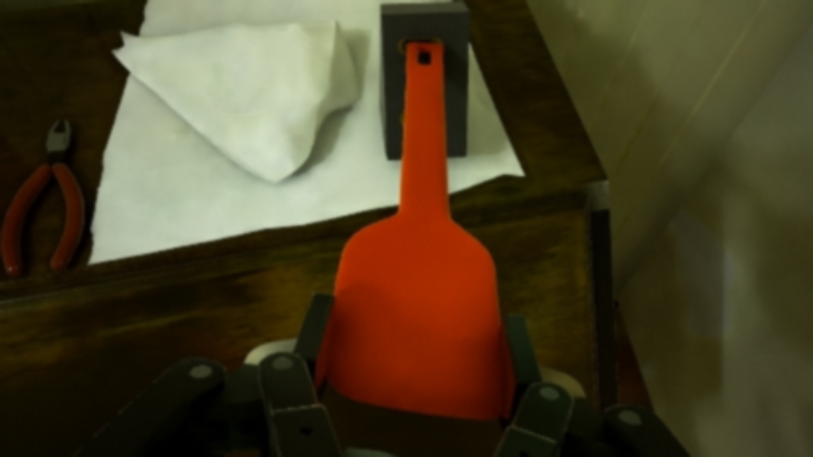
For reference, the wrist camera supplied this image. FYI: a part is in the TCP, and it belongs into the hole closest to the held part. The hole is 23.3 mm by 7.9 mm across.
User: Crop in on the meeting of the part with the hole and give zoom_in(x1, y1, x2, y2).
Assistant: zoom_in(350, 0, 510, 160)
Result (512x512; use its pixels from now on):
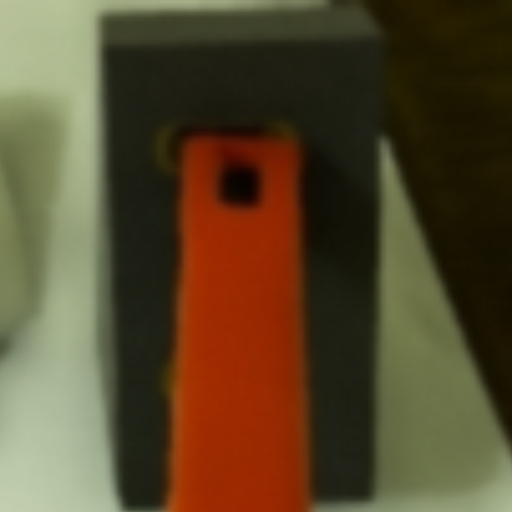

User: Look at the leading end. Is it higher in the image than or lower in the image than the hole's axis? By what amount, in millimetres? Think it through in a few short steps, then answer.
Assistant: Leading end at (242, 149), hole at (227, 148)
Gap along the axis ≈ 3.8 mm
Pushed straight in, it lands at (241, 145)
Its miss has a component of 2.7 px toward the top of the picture
Scale that way ≈ 5.26 px/mm
Offset = 2.7 / 5.26 = 0.5 mm
=> Higher, 0.5 mm

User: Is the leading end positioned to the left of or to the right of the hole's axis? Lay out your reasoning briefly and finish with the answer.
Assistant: Leading end at (242, 149), hole at (227, 148)
Gap along the axis ≈ 3.8 mm
Pushed straight in, it lands at (241, 145)
Its miss has a component of 14.2 px right
Scale that way ≈ 5.17 px/mm
Offset = 14.2 / 5.17 = 2.7 mm
=> Right

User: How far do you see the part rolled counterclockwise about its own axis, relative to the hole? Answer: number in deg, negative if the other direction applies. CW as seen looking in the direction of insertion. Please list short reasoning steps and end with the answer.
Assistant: Across its leading end, its midline runs from (186, 146) to (299, 152)
Matched to the hole, that would run from (186, 150) to (299, 149)
So it's rolled about 3° clockwise
=> -3

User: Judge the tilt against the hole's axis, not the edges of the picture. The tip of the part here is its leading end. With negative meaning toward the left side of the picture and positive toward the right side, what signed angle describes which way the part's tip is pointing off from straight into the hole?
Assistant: +5°

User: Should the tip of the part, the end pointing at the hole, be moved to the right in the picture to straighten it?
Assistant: No

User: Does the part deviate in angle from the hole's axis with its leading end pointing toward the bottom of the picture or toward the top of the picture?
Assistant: Up
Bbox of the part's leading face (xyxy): [186, 132, 299, 164]
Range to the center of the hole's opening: 40.5 cm
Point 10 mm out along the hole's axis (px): (230, 160)
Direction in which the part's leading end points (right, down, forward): [0.03, -0.63, 0.77]
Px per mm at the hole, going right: 5.2
